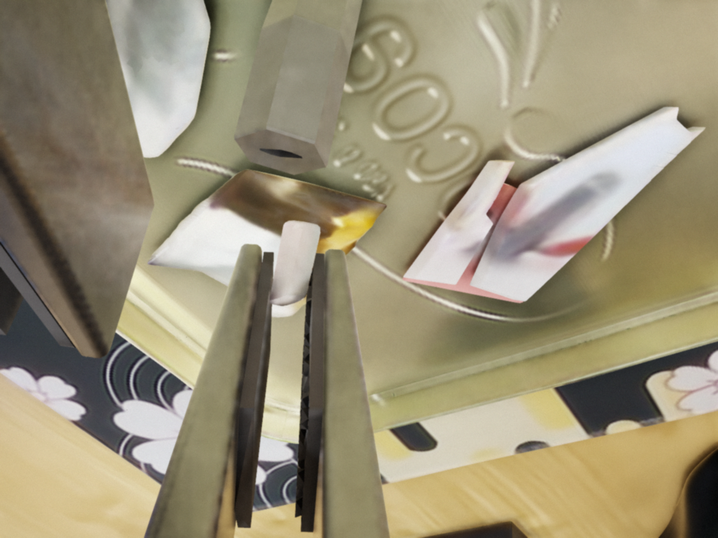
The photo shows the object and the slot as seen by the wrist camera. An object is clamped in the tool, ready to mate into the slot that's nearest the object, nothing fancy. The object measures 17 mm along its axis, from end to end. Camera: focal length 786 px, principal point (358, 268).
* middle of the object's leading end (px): (303, 221)
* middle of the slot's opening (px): (280, 153)

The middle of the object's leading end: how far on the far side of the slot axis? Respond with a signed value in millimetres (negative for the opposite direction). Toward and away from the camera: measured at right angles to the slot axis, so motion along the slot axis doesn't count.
2.9

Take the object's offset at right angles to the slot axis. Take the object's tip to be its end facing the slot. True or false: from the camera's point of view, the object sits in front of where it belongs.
False
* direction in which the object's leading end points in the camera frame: [0.18, -0.95, 0.25]

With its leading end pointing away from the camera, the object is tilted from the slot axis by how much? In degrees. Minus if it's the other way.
-3
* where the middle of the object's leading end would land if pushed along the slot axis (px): (315, 167)
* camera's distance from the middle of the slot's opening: 15.3 cm
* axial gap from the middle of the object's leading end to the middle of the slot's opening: 11.5 mm
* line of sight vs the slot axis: 65 degrees

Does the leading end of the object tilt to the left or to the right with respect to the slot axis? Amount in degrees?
0 degrees
